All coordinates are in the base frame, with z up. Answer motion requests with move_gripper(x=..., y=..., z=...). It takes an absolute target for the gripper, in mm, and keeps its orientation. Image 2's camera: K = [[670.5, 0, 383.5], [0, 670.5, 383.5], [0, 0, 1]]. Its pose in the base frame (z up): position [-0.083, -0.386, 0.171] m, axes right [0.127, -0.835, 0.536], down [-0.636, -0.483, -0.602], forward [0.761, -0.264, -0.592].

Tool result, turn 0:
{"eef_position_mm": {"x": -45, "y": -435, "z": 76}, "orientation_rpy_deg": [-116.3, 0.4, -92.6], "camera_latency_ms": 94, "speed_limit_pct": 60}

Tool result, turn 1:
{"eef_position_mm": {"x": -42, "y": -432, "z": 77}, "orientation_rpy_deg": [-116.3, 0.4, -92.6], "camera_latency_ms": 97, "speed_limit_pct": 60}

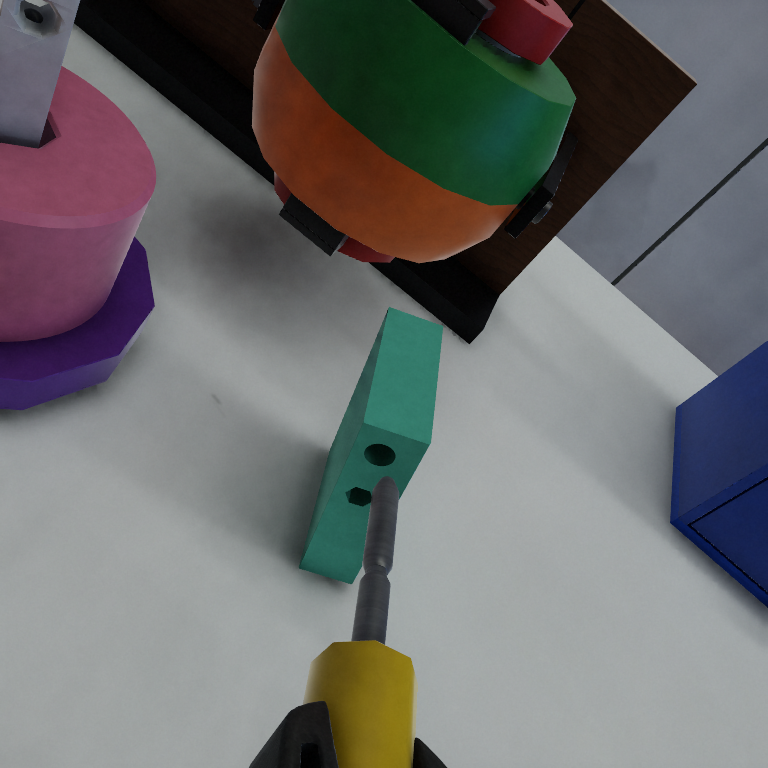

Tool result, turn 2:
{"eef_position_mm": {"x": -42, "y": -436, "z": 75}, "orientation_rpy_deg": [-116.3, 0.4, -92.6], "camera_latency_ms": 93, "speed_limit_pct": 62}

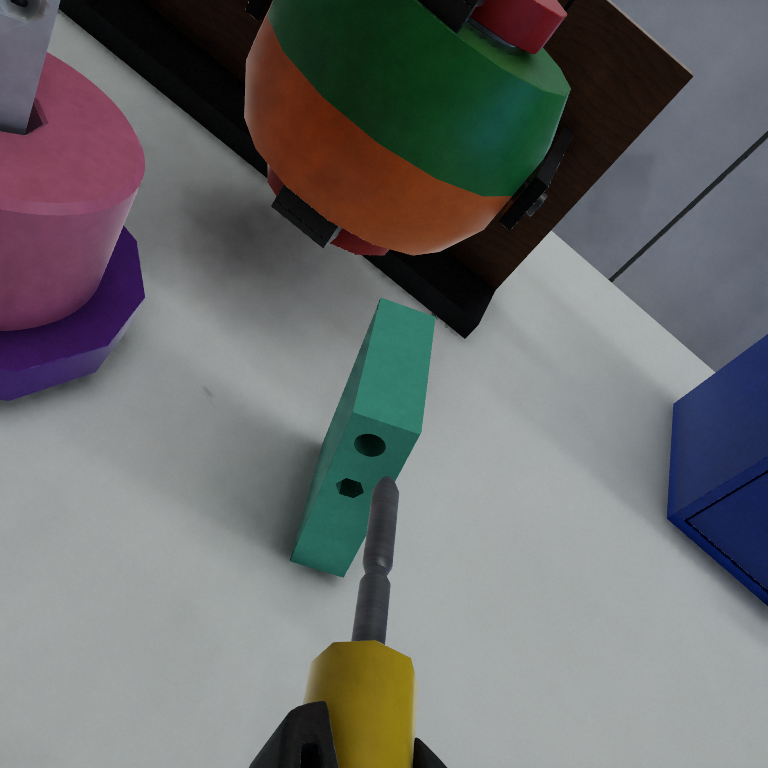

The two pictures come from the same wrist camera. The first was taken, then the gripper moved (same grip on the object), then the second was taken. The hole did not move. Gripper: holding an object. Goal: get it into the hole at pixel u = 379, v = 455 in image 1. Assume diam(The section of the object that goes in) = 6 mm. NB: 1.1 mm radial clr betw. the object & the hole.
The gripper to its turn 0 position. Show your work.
Now at {"x": -42, "y": -436, "z": 75}
Move by {"x": -3, "y": 1, "z": 1}
x: -42 - 3 = -45
y: -436 + 1 = -435
z: 75 + 1 = 76
Answer: move_gripper(x=-45, y=-435, z=76)

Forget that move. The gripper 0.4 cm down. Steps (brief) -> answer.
Now at {"x": -42, "y": -436, "z": 75}
Move by {"x": 0, "y": 0, "z": -4}
x: -42 + 0 = -42
y: -436 + 0 = -436
z: 75 - 4 = 71
Answer: move_gripper(x=-42, y=-436, z=71)
